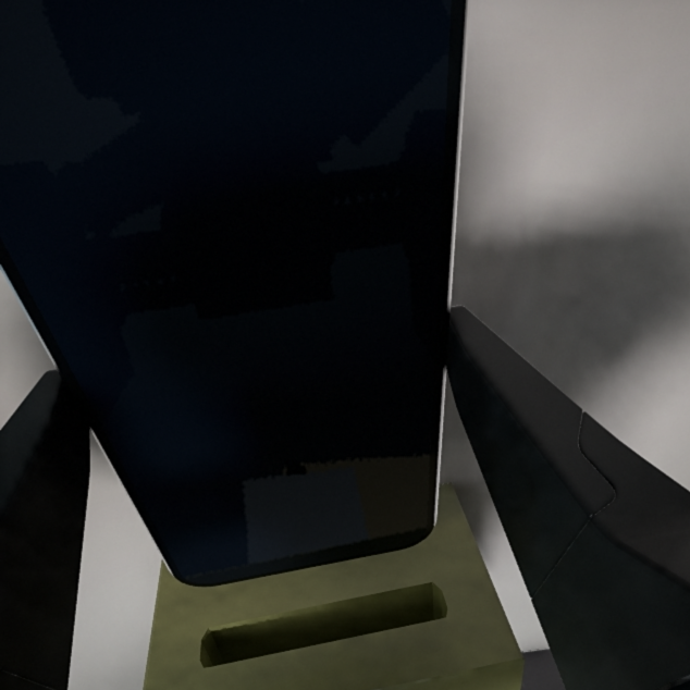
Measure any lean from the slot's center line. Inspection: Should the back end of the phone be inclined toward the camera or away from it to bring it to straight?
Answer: The back end should be inclined 7° away from the camera.
